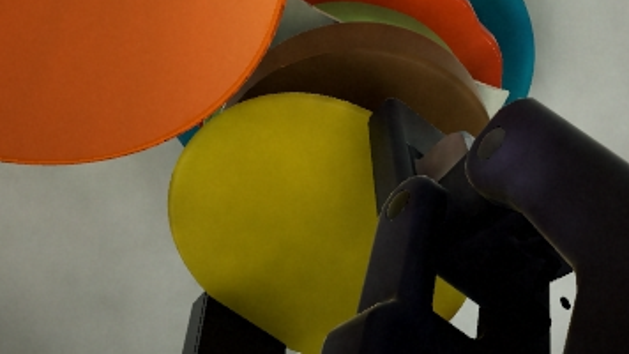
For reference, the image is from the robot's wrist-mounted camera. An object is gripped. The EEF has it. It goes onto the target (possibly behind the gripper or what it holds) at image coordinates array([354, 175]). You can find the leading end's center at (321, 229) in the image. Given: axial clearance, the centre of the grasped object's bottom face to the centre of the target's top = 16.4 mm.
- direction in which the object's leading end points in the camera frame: [-0.05, -0.31, 0.95]
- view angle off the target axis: 44°
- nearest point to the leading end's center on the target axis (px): (357, 228)
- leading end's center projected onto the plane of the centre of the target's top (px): (320, 175)

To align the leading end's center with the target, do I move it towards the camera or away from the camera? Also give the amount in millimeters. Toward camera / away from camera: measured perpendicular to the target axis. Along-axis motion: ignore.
away, 0.3 mm

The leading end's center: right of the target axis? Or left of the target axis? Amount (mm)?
left, 7.7 mm

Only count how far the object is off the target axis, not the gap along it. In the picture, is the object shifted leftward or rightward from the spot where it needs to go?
It's shifted leftward.

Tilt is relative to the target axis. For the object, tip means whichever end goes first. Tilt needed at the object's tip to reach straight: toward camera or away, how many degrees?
Toward, 16°

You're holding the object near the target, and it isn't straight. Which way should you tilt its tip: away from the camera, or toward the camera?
toward
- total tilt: 16°
